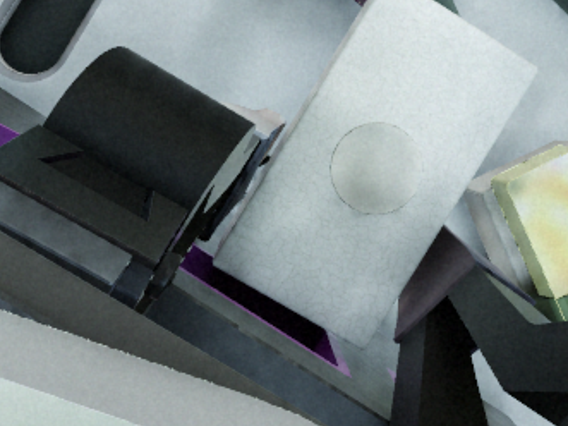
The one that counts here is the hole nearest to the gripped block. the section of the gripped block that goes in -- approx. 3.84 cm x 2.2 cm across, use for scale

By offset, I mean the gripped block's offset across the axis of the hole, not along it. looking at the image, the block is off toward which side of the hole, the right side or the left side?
the right side

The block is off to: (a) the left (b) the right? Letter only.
b

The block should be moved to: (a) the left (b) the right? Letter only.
a

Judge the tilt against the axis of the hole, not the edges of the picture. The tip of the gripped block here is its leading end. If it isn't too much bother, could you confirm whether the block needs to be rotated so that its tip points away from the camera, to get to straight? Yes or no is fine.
No

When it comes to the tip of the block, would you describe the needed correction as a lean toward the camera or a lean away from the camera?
Toward

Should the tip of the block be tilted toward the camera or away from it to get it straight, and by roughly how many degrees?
Toward the camera, 10°
